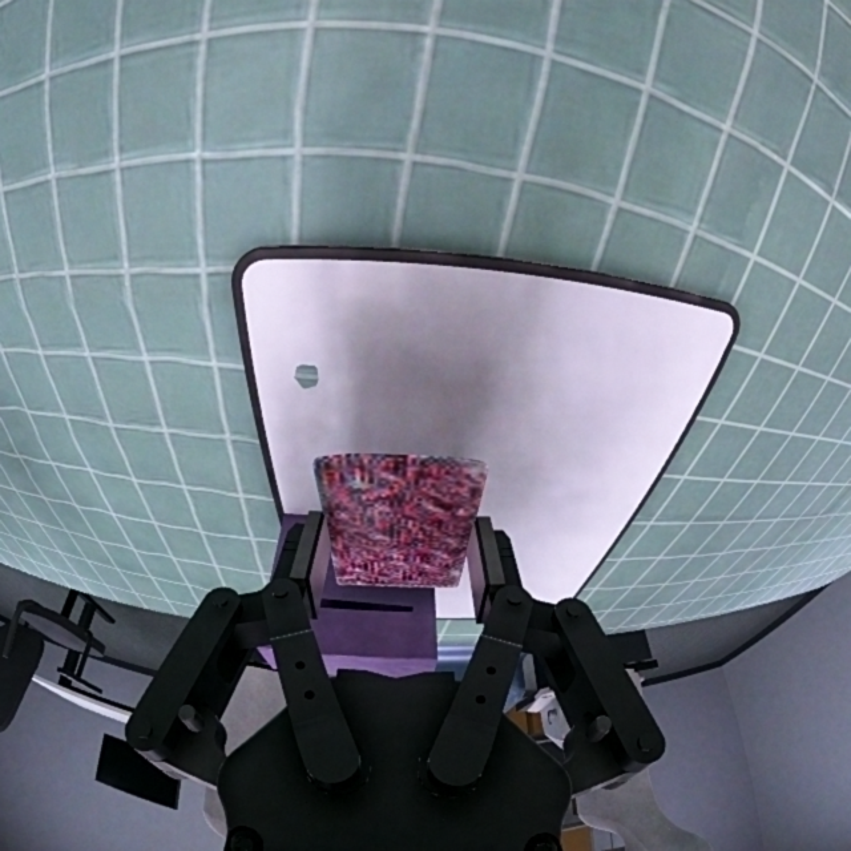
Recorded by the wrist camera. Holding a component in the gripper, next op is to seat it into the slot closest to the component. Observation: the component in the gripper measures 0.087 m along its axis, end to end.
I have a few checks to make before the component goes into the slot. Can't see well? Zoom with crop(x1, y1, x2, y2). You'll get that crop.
crop(180, 330, 550, 700)
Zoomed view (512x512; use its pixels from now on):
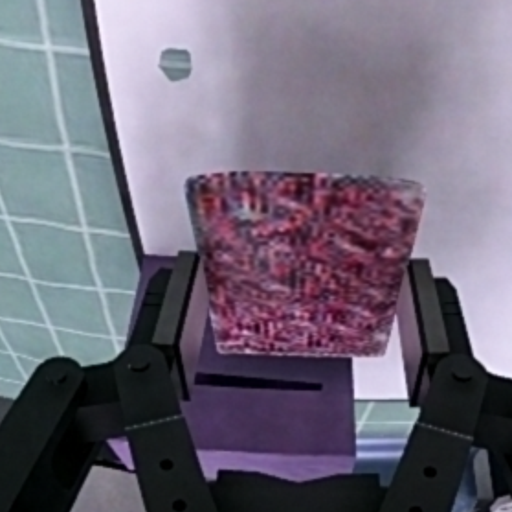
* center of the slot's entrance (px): [239, 381]
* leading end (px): [301, 355]
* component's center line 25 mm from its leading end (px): [301, 317]
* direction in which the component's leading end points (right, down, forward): [-0.06, 0.76, 0.65]
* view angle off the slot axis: 25.4°
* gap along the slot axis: 1.92 cm
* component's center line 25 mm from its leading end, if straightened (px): [303, 317]
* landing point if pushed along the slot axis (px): [300, 378]

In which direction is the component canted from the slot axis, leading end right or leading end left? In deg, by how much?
0.7° right

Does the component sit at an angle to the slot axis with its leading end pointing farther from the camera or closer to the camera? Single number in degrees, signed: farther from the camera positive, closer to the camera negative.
0.0
